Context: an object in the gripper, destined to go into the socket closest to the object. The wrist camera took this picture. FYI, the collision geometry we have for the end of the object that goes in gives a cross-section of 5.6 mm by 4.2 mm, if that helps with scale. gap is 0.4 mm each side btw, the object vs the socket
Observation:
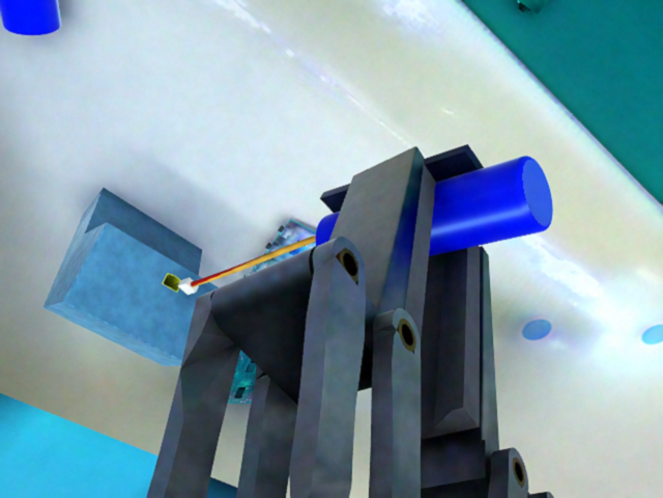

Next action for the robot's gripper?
Swing the object's tail end 12 degrees toward the viewer, pivoting on its leading end. Turn it 10 degrees anticlockwise, as seen from its tail end. Move the object 3.1 mm toward the top of the picture and 1.7 mm toward the viewer. Then push it straight in.
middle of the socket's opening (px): [172, 281]
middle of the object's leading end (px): [184, 287]
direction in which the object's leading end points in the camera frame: [-0.75, 0.19, 0.63]
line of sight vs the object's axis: 37 degrees
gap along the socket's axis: 5.5 mm
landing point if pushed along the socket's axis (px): [178, 288]
